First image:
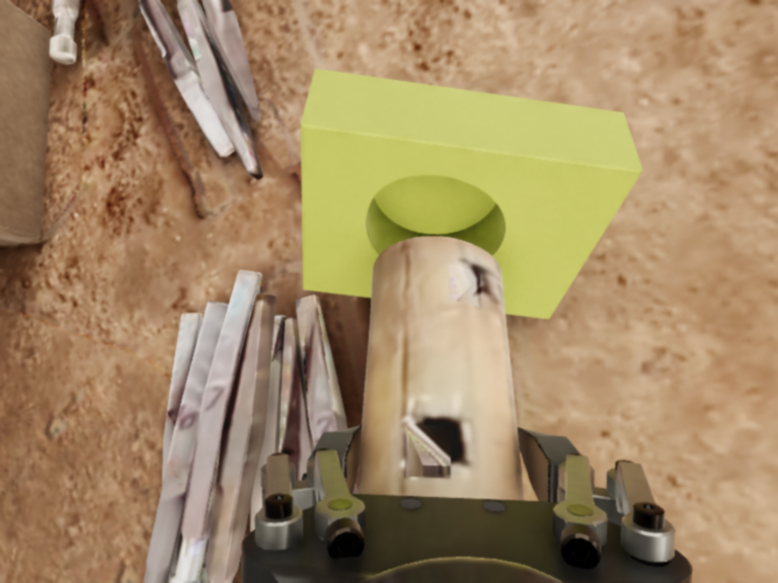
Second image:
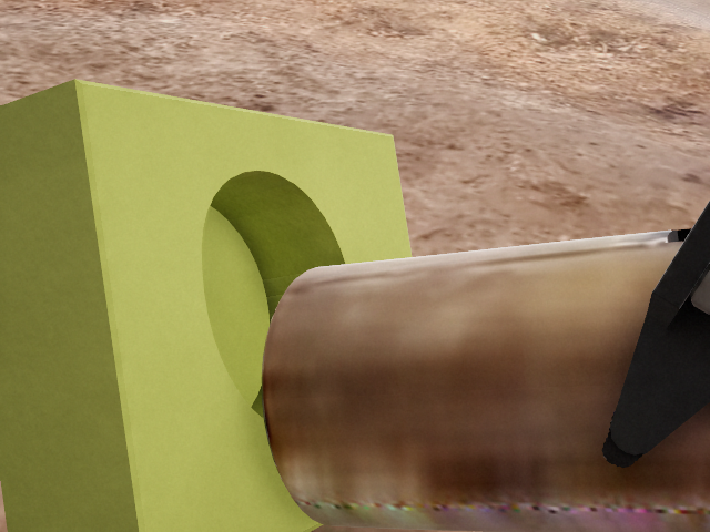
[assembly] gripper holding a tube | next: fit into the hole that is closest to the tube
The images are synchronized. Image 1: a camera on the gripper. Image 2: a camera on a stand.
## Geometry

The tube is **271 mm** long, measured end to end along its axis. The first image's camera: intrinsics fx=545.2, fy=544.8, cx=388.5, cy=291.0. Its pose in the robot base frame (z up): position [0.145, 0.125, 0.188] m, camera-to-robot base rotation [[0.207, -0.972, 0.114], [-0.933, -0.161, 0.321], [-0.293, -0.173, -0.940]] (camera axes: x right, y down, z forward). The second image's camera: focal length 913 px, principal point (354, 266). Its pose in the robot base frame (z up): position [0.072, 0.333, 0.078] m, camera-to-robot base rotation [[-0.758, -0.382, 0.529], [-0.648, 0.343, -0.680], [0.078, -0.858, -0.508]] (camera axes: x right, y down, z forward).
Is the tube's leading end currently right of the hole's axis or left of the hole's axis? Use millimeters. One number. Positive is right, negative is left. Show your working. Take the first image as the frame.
Leading end at (434, 275), hole at (431, 230)
Gap along the axis ≈ 4.6 mm
Pushed straight in, it lands at (434, 267)
Its miss has a component of 3.0 px right
Scale that way ≈ 2.1 px/mm
Offset = 3.0 / 2.1 = 1.4 mm
Answer: 1.4
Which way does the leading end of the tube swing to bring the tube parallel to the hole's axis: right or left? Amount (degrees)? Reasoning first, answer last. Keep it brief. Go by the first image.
Leading end at (434, 275)
50 mm back along its center line: (434, 367)
If it were straight, that would be at (432, 363)
The difference has a component of 2.1 px right
At about 2.29 px/mm, that's 2.1 / 2.29 = 0.9 mm
Its tail end leans asin(0.9 / 50) = 1° that way, so its leading end points left
Answer: Right, 1 degree
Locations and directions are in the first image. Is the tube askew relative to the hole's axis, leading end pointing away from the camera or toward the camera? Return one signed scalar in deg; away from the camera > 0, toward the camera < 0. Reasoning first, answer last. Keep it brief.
If it were straight, the tube would be seen about 51° from end-on
It's seen about 55° from end-on
Its tail end leans 55 - 51 = 4° away from the camera, so its leading end points toward the camera
Answer: -4
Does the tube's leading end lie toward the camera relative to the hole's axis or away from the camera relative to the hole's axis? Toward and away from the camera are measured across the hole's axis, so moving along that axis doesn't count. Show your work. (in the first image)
The first image: leading end at (434, 275), hole at (431, 230)
The second image: leading end at (327, 395), hole at (284, 298)
Let g be the gap along the axis, d the offset away from the first image's camera, and s the offset to the right in the first image
s ≈ 1.4 mm
In the first image it looks 21.6 mm out along the axis: 0.72 g + 0.69 d = 21.6
In the second image it looks 25.9 mm across the axis (down is positive): 0.99 d - 0.15 s = 25.9
Solving: g = 4.7 mm, d = 26.4 mm
Answer: Away
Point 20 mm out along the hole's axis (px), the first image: (431, 264)
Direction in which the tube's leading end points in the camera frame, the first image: [0.04, -0.83, 0.55]
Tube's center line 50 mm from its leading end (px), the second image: (516, 390)
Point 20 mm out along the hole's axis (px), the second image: (352, 287)
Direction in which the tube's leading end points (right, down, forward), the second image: [-0.87, 0.09, 0.48]
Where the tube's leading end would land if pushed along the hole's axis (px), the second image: (312, 396)
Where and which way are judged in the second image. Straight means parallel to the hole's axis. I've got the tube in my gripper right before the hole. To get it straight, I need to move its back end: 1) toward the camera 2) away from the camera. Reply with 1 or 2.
1
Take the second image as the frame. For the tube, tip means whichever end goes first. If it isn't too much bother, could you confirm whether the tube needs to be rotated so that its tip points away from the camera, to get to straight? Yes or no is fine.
Yes
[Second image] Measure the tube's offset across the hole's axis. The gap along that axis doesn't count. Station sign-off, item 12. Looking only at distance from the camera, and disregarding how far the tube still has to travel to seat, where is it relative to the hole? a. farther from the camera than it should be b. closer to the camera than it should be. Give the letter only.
a
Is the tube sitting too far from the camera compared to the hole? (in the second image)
Yes
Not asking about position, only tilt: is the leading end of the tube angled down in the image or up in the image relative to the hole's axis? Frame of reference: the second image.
Up
